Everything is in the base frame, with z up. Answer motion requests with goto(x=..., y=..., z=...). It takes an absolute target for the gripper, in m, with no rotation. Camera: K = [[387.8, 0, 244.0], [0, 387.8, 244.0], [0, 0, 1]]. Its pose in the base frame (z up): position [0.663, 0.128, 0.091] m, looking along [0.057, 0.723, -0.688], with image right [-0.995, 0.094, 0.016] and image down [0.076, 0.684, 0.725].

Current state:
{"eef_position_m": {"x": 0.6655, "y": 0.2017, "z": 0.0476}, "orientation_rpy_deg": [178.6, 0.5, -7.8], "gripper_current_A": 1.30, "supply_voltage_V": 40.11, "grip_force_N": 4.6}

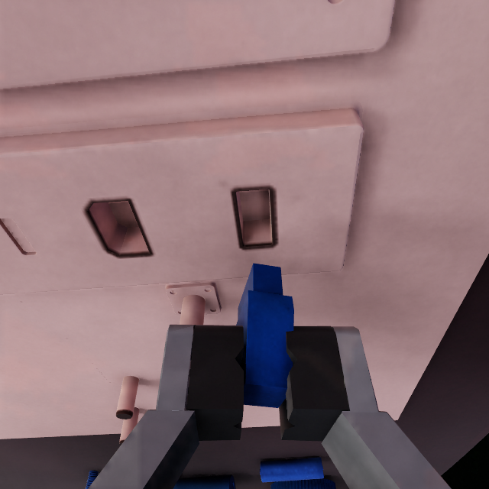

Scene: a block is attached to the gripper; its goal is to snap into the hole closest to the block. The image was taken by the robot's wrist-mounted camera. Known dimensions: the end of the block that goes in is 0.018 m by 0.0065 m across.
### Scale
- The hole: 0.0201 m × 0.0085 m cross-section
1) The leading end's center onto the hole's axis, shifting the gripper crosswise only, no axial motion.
goto(x=0.6652, y=0.1987, z=0.0476)
